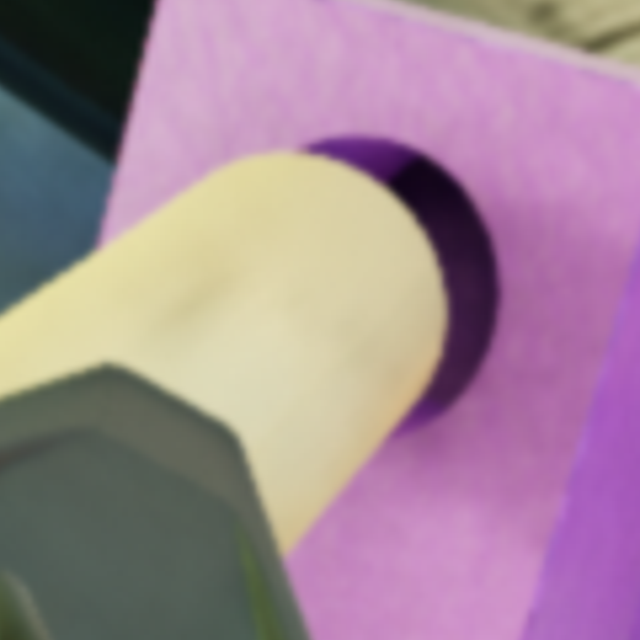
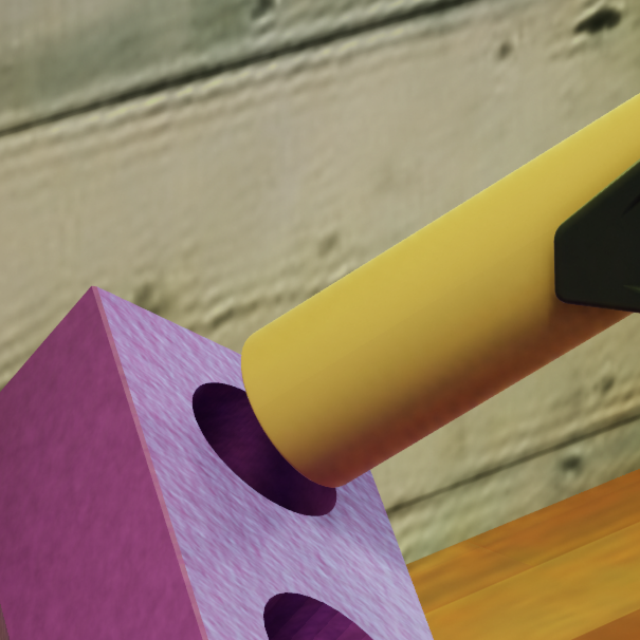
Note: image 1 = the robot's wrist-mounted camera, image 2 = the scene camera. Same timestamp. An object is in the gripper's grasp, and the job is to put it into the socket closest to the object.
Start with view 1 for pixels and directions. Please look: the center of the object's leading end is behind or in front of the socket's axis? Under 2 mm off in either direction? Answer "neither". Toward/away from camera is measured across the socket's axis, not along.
neither

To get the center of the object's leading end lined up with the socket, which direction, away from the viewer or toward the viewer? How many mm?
2 mm toward

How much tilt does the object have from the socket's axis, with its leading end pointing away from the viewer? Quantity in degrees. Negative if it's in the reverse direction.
5

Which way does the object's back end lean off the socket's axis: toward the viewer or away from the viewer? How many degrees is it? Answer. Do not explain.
5° toward

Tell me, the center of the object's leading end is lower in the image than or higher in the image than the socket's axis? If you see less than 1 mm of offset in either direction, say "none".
none
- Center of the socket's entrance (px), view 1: [355, 289]
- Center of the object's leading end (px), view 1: [299, 300]
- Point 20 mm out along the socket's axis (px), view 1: [264, 299]
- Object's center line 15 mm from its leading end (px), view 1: [245, 348]
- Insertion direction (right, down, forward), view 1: [0.46, -0.08, 0.89]
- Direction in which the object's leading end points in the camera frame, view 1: [0.35, -0.32, 0.88]
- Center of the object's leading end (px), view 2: [296, 410]
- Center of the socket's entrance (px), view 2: [264, 448]
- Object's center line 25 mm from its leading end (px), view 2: [414, 339]
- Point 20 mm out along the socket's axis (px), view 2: [338, 366]
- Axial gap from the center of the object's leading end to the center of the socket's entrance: 10 mm
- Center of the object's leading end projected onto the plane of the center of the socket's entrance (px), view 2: [260, 450]
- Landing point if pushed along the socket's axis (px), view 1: [341, 295]
